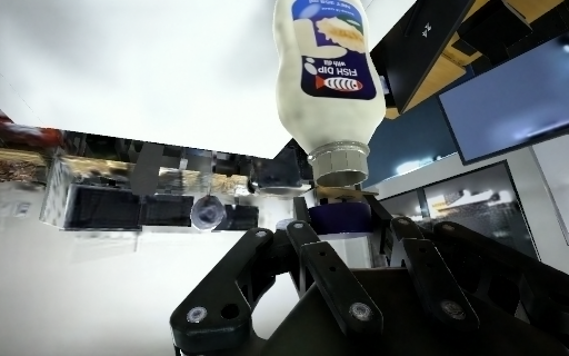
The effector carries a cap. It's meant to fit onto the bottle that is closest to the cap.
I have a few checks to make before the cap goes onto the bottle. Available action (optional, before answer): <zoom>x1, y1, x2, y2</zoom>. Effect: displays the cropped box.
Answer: <zoom>270, 130, 410, 270</zoom>
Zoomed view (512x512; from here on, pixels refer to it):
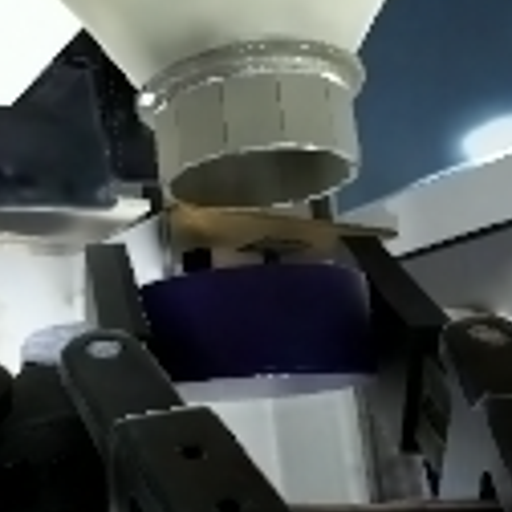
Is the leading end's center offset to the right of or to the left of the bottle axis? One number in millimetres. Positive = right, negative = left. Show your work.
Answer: Leading end at [241, 289], bottle at [259, 181]
Gap along the axis ≈ 19.1 mm
Pushed straight on, it lands at [229, 183]
Its miss has a component of 29.7 px left
Scale that way ≈ 5.73 px/mm
Offset = 29.7 / 5.73 = 5.2 mm
So: -5.2
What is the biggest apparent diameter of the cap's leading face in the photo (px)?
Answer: 244
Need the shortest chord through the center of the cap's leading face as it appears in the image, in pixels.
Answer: 48
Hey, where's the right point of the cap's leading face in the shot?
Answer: [366, 278]
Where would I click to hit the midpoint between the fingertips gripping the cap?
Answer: [226, 285]
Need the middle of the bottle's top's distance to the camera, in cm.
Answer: 16.6 cm
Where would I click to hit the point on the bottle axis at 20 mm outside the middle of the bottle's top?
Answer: [272, 291]
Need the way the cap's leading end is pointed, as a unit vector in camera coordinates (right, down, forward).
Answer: [-0.04, -0.94, 0.33]
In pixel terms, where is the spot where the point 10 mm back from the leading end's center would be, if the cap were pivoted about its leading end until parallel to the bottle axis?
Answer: [247, 347]
